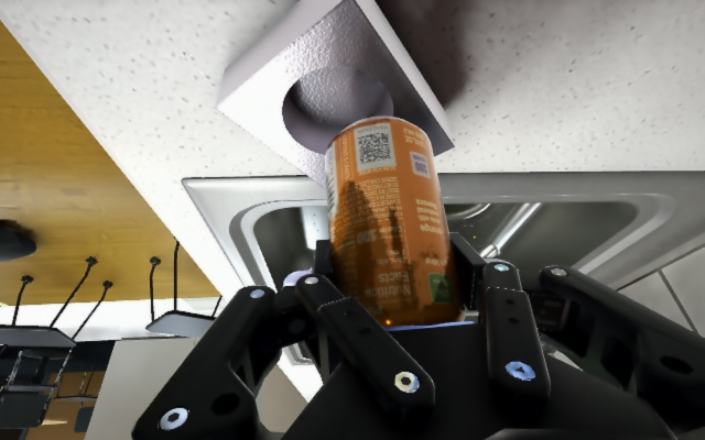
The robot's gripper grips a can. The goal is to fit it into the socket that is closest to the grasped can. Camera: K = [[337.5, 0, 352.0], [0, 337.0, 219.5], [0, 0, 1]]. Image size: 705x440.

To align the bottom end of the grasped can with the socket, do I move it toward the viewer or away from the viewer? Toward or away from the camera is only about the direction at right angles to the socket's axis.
toward

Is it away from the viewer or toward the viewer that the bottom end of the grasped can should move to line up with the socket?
toward

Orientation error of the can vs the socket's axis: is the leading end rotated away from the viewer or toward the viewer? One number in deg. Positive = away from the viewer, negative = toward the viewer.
-9

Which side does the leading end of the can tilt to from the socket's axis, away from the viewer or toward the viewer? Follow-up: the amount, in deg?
toward, 9°
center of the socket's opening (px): (338,117)
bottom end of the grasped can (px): (376,143)
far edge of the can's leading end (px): (376,166)
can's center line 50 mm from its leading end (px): (386,227)
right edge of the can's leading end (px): (419,139)
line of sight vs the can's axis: 54°
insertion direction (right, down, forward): [-0.05, -0.84, 0.54]
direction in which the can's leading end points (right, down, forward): [-0.07, -0.91, 0.40]
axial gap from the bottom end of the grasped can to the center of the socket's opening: 13.2 mm
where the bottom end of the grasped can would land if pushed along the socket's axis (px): (374,127)
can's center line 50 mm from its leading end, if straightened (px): (385,219)
